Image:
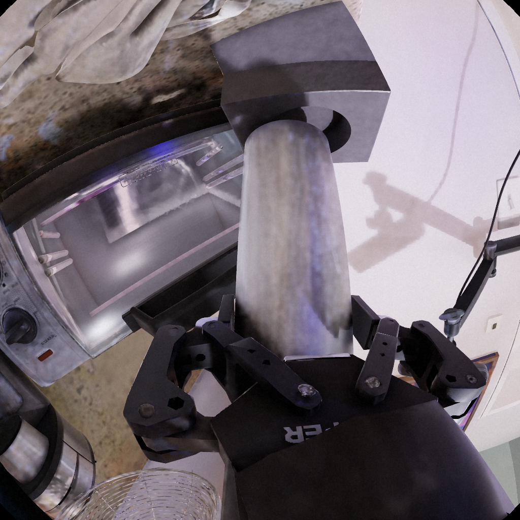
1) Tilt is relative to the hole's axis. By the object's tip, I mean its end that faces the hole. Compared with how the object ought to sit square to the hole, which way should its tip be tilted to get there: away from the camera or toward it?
Toward it
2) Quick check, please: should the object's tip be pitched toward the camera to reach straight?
Yes
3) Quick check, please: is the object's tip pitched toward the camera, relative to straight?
No
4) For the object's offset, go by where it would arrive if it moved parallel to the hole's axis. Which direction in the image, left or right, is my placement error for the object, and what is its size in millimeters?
Left, 19.0 mm
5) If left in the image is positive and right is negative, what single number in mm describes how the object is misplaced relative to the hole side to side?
+19.0 mm
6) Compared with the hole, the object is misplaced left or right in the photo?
Left
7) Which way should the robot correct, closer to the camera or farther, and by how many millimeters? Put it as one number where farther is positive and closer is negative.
-5.1 mm
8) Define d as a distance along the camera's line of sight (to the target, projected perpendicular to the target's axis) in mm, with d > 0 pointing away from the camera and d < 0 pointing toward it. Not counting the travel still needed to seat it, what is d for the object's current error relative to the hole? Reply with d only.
5.1
